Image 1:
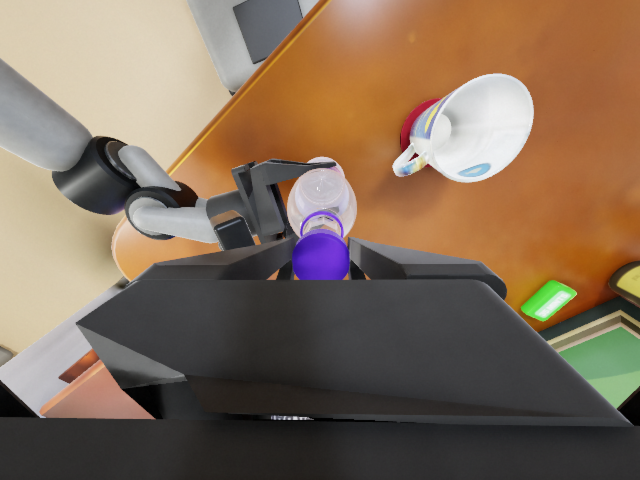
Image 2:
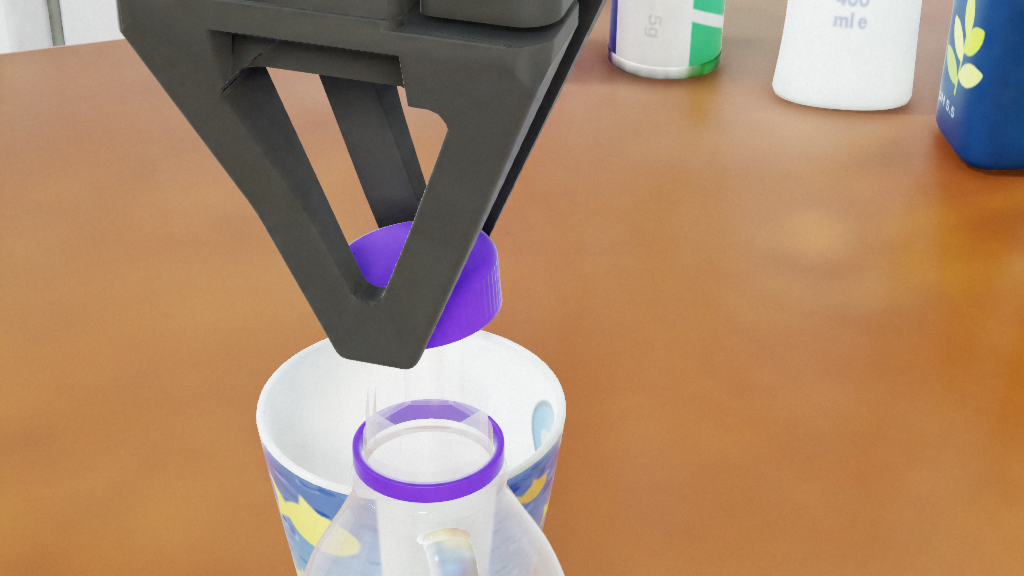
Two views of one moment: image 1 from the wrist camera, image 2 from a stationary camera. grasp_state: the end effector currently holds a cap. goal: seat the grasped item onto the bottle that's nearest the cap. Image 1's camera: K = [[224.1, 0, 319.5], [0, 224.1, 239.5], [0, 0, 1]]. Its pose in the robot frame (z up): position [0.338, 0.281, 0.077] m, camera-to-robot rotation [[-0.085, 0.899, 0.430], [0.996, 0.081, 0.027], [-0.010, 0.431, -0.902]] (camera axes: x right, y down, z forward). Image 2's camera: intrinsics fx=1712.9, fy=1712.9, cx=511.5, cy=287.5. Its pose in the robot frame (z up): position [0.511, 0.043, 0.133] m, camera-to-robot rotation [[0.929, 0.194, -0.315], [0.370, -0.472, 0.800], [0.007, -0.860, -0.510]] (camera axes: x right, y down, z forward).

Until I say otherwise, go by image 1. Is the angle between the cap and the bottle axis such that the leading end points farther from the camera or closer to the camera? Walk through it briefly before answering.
If it were straight, the cap would be seen about 29° from end-on
It's seen about 22° from end-on
Its back end leans 29 - 22 = 7° closer to the camera, so its leading end points farther from the camera
Answer: Farther
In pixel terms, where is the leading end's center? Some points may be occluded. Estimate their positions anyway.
(321, 254)
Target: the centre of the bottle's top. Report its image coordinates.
(321, 240)
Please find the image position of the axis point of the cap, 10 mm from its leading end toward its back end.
(320, 262)
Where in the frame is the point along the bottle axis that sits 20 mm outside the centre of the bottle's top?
(321, 255)
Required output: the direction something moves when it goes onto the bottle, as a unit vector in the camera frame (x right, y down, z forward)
[0.01, -0.43, 0.90]
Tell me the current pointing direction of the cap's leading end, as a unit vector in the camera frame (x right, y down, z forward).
[0.02, -0.31, 0.95]
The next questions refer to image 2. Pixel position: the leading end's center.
(421, 309)
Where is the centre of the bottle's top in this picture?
(427, 398)
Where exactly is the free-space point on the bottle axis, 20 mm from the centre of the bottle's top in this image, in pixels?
(425, 307)
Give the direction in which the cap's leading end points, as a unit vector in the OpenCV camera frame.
[0.12, 0.87, 0.48]
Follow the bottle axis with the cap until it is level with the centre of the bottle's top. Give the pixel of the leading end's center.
(424, 399)
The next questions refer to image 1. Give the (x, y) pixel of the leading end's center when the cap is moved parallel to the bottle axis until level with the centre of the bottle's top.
(321, 239)
